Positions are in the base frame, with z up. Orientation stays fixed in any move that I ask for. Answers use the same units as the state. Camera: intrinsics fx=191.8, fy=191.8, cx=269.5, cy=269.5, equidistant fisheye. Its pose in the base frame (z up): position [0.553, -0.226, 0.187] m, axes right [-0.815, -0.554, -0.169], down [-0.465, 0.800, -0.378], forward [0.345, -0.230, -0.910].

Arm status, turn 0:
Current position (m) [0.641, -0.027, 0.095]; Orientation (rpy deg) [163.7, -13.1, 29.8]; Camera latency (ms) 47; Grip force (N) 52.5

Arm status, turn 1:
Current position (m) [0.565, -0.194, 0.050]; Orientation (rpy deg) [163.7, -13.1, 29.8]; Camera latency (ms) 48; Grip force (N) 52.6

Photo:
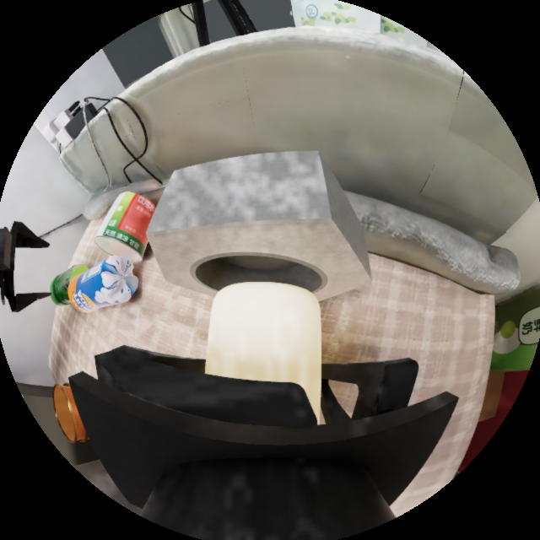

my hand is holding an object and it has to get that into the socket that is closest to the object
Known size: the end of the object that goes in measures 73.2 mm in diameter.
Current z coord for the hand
0.050 m
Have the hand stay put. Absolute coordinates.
[0.565, -0.194, 0.050]
